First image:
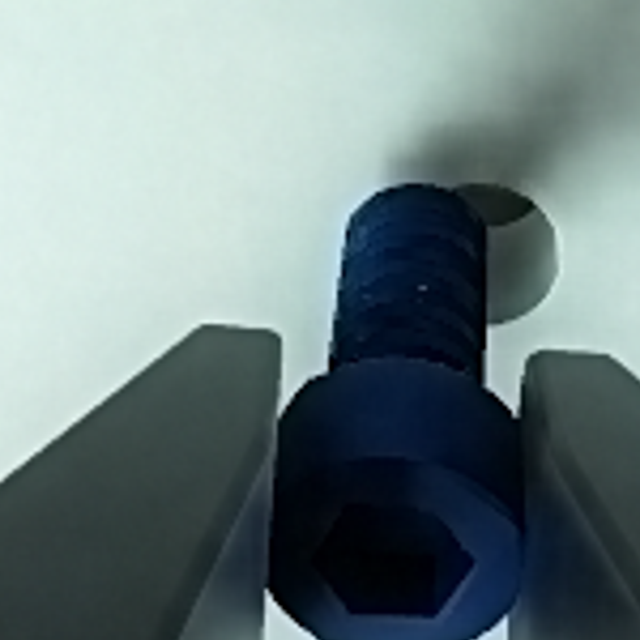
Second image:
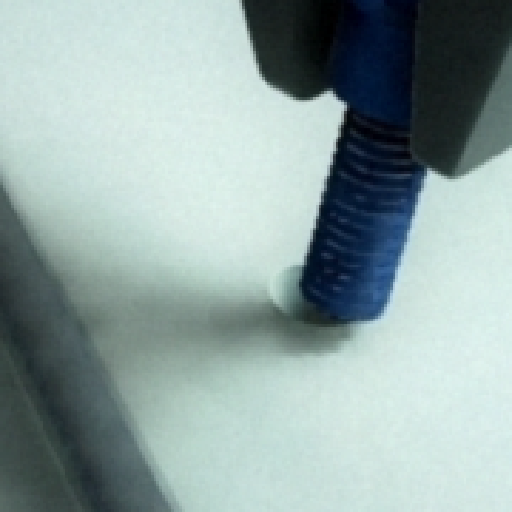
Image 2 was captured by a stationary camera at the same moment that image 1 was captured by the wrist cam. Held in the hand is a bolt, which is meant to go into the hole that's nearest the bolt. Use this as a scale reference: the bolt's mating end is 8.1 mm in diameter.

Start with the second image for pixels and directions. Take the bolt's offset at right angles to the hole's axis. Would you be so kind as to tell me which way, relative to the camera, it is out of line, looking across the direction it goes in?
Toward the camera

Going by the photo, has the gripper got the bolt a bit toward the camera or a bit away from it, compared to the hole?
A bit toward the camera, 3.9 mm.

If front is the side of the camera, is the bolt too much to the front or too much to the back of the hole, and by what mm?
Too much to the front, 3.9 mm.

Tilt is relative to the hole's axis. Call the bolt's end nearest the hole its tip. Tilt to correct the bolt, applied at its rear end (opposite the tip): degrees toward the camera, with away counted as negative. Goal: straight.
7°

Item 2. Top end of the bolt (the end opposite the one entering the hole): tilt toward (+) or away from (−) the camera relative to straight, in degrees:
-7°

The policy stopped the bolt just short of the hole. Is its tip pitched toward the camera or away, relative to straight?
Its tip is pitched toward the camera.

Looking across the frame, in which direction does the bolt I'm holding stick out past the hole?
To the right.

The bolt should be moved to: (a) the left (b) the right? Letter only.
a

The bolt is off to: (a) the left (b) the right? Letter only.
b

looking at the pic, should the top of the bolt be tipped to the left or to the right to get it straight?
left

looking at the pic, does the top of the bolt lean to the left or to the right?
right

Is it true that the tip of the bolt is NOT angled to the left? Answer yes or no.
no
